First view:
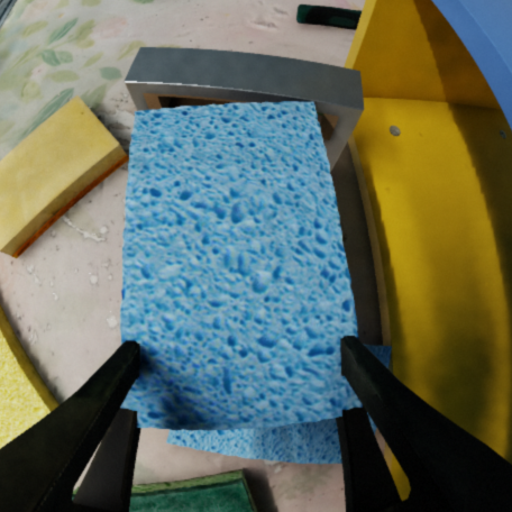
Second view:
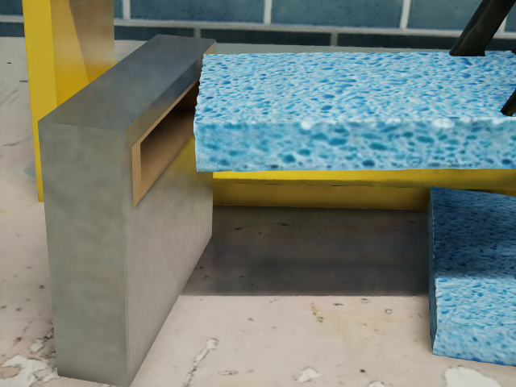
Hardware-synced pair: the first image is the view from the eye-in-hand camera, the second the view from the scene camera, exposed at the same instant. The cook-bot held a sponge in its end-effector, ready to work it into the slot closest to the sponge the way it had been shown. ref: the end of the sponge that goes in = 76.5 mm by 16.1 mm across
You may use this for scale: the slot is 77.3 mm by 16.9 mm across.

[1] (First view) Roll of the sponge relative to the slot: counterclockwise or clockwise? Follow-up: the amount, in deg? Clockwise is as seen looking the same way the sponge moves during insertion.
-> 0 deg
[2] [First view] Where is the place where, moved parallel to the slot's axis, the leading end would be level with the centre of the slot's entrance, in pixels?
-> (228, 99)
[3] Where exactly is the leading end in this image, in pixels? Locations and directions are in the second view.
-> (198, 105)
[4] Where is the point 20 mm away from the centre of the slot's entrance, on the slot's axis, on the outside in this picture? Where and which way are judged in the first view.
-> (231, 149)
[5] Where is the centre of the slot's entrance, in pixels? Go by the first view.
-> (238, 114)
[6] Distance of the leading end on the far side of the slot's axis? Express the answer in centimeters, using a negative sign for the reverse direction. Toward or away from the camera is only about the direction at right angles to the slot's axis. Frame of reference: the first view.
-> -0.92
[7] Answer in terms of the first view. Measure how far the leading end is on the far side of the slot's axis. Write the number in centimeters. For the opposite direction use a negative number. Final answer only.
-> -0.92
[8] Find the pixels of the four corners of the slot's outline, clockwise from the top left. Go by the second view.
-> (206, 72), (205, 113), (141, 193), (140, 142)
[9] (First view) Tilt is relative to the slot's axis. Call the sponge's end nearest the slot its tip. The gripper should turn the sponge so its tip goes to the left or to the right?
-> So the tip goes to the right.
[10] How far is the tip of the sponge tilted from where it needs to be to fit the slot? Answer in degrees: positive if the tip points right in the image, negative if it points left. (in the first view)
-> -13°
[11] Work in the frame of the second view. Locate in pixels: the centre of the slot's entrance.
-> (177, 126)
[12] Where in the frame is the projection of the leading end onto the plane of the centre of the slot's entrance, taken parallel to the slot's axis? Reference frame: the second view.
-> (173, 103)
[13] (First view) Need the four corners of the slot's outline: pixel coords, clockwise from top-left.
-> (157, 95), (323, 115), (315, 136), (164, 116)
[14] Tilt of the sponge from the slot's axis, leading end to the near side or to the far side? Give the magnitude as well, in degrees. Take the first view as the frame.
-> 4 deg to the far side
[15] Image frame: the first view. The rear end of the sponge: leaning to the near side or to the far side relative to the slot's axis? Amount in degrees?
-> 4 deg to the near side
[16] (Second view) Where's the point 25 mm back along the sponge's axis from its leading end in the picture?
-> (272, 105)
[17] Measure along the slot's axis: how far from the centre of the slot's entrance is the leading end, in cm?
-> 0.86 cm
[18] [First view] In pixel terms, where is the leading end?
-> (224, 114)
